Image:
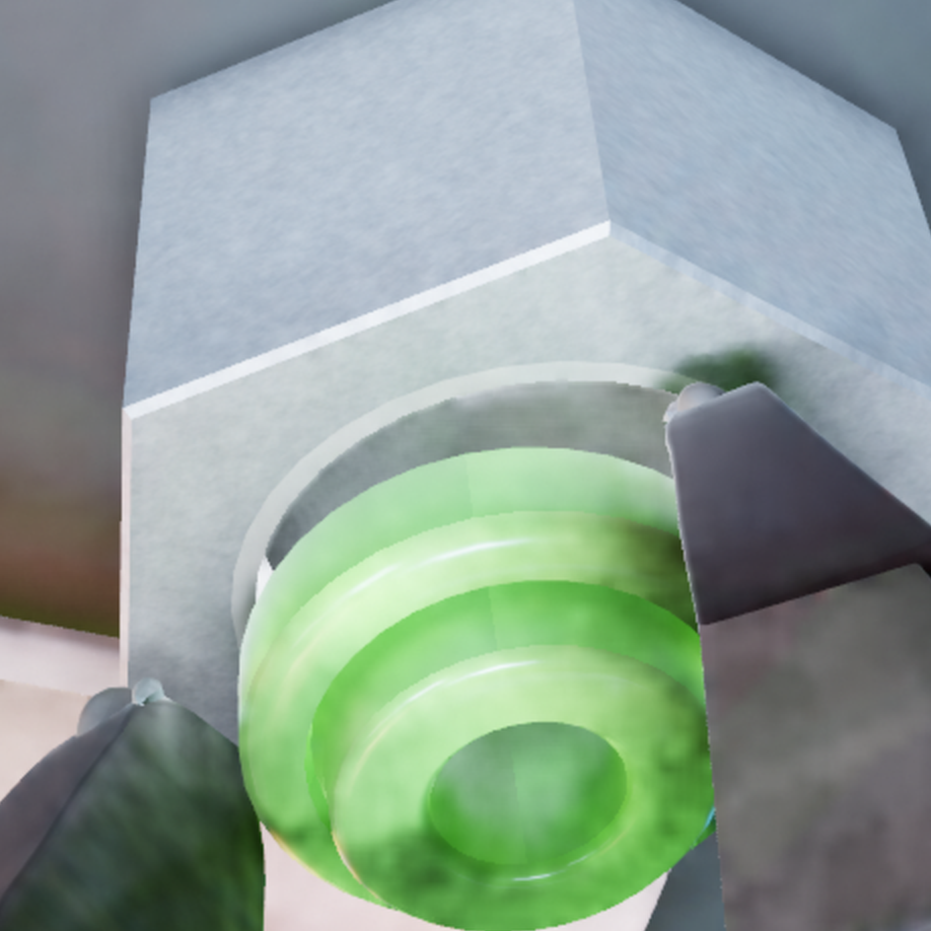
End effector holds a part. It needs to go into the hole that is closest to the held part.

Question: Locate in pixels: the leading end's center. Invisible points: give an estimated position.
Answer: [506, 648]

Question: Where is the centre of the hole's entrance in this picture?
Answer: [546, 591]

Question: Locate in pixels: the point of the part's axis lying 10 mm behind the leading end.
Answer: [523, 765]

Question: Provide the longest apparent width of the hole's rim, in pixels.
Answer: 580

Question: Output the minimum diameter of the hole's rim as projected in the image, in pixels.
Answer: 385

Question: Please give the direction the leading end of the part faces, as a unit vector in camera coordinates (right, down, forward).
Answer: [-0.18, -0.50, 0.85]

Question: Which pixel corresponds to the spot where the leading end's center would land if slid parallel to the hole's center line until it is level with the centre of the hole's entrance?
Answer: [501, 596]

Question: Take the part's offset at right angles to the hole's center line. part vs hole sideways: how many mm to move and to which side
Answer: 3.0 mm, right

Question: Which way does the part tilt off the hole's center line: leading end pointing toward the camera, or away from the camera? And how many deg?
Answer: 6 degrees away

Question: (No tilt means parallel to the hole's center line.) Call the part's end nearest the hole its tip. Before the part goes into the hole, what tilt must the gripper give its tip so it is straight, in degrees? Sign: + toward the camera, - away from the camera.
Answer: +6°

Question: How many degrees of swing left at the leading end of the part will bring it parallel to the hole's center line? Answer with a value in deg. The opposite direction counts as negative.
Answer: -3

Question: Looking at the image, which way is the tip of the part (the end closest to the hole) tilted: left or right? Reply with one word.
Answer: left
